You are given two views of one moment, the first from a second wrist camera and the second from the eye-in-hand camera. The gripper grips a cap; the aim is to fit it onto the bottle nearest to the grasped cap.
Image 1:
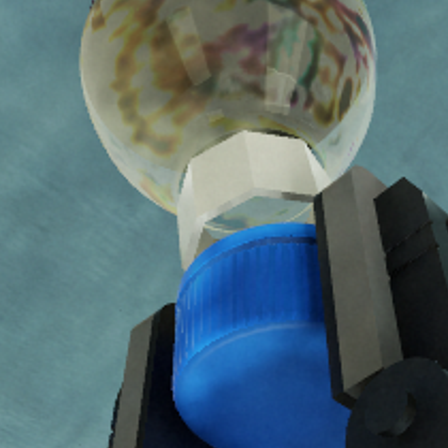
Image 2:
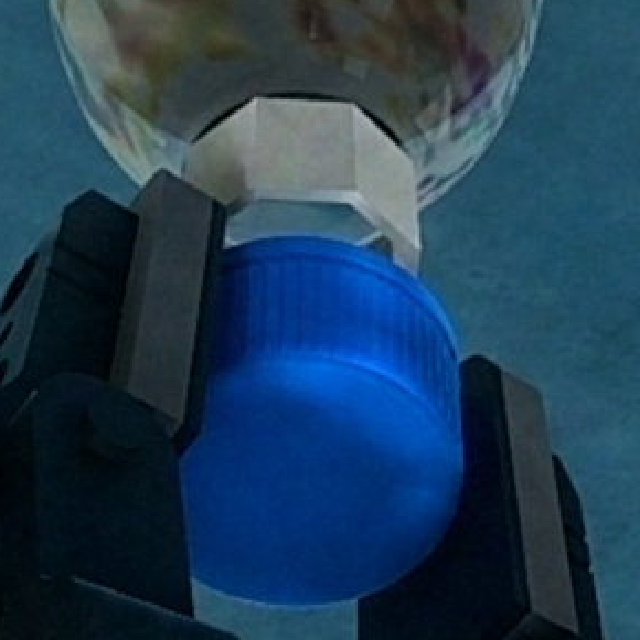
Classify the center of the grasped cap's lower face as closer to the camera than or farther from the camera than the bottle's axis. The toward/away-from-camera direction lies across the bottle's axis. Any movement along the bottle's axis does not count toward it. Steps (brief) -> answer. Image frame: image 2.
Image 2: leading end at [297, 369], bottle at [296, 282]
Image 1: leading end at [286, 304], bottle at [265, 253]
Let g be the gap along the axis, d the offset away from image 2's camera, and s the offset to the right in image 2
s ≈ 0.0 mm
In image 2 it looks 8.3 mm out along the axis: 0.64 g + 0.77 d = 8.3
In image 1 it looks 1.5 mm across the axis (right is positive): 0.94 d + 0.34 s = 1.5
Solving: g = 11.0 mm, d = 1.6 mm
So: Farther
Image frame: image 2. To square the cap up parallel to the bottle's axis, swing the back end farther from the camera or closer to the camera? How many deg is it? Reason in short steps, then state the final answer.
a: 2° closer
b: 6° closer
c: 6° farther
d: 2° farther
Leading end at [297, 369]
10 mm back along its center line: [296, 434]
If it were straight, that would be at [297, 444]
The difference has a component of 8.8 px closer to the camera
At about 7.8 px/mm, that's 8.8 / 7.8 = 1.1 mm
Its back end leans asin(1.1 / 10) = 6° that way, so its leading end points farther from the camera
So: c
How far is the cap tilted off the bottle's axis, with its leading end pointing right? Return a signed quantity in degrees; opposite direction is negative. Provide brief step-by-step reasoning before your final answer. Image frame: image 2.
Leading end at [297, 369]
10 mm back along its center line: [296, 434]
If it were straight, that would be at [297, 444]
The difference has a component of 1.5 px left
At about 10.98 px/mm, that's 1.5 / 10.98 = 0.1 mm
Its back end leans asin(0.1 / 10) = 1° that way, so its leading end points right
So: 1
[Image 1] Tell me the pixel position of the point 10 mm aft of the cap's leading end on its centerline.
[288, 356]
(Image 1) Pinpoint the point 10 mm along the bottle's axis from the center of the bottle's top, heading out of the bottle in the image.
[274, 299]
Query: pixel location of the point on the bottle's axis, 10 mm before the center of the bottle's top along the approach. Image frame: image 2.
[297, 350]
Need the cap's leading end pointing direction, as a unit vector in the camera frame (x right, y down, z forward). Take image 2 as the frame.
[-0.01, -0.58, 0.82]
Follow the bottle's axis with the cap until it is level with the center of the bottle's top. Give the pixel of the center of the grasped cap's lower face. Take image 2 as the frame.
[296, 295]
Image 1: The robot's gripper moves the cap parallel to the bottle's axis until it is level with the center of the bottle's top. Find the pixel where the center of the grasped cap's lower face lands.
[275, 253]
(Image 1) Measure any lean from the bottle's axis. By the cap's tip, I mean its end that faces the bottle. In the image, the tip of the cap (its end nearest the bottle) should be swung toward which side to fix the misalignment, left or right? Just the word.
left
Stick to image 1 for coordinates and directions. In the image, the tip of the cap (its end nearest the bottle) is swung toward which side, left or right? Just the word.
right
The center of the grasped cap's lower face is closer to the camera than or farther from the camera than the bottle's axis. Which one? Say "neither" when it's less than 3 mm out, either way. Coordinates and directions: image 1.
neither
